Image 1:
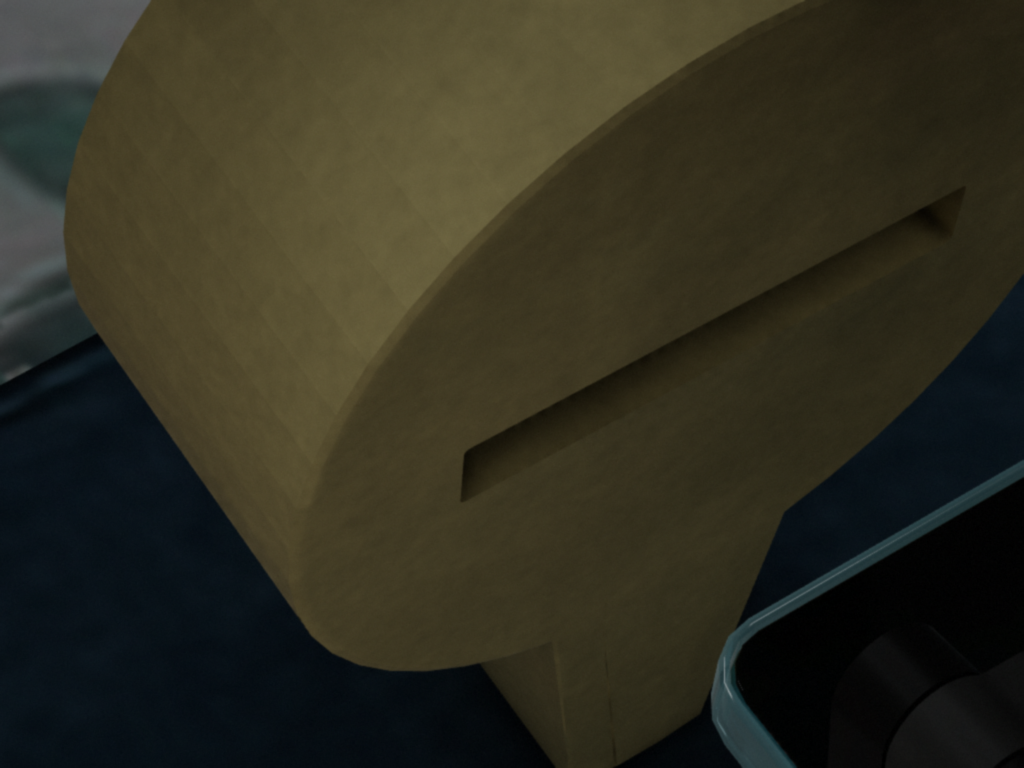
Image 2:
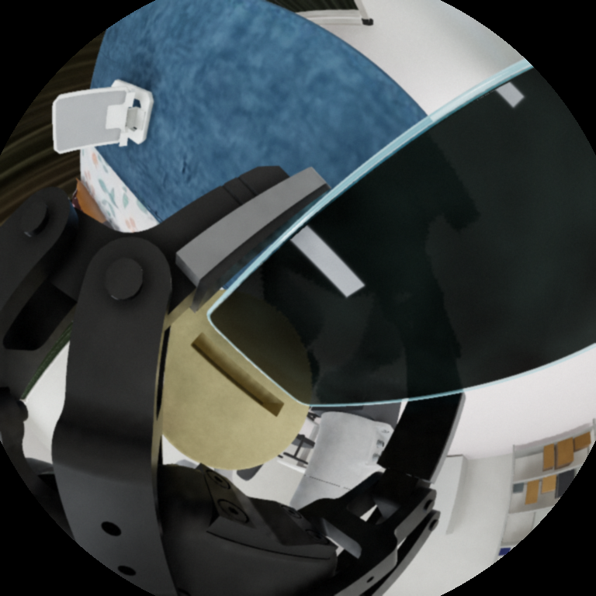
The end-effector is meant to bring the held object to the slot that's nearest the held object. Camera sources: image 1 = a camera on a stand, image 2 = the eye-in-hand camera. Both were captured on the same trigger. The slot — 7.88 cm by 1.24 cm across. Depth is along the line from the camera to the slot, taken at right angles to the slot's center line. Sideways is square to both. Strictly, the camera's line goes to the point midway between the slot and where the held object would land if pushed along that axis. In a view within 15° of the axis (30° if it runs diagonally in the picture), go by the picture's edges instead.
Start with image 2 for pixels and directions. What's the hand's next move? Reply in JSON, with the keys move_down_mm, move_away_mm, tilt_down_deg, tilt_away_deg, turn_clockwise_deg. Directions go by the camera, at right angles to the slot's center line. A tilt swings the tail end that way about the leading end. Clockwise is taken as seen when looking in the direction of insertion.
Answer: {"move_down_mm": 8.1, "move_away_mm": 2.3, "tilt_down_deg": 0, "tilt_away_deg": 1, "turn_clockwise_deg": -1}
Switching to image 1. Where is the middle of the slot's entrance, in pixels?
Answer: (718, 340)
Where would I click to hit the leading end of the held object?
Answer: (929, 528)
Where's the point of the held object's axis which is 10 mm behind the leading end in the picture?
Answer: (979, 587)
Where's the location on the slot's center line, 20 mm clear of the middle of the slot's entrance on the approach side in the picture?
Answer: (811, 453)
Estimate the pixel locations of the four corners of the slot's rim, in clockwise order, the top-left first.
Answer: (464, 451), (967, 184), (951, 239), (460, 504)
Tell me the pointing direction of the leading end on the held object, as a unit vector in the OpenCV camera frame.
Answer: [-0.56, -0.70, 0.45]
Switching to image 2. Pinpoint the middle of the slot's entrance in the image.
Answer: (240, 378)
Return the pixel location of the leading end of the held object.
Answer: (259, 360)
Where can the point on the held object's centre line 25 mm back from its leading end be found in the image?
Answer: (285, 353)
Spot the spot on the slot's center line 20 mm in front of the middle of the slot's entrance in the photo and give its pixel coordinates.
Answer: (253, 376)
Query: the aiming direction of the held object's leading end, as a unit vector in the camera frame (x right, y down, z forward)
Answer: [-0.61, 0.35, 0.72]
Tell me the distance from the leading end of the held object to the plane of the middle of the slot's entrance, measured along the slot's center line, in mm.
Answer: 35.4 mm
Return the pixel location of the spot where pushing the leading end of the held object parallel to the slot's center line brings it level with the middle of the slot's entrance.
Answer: (234, 367)
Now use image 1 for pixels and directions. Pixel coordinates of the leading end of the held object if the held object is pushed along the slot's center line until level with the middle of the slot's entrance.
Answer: (763, 330)
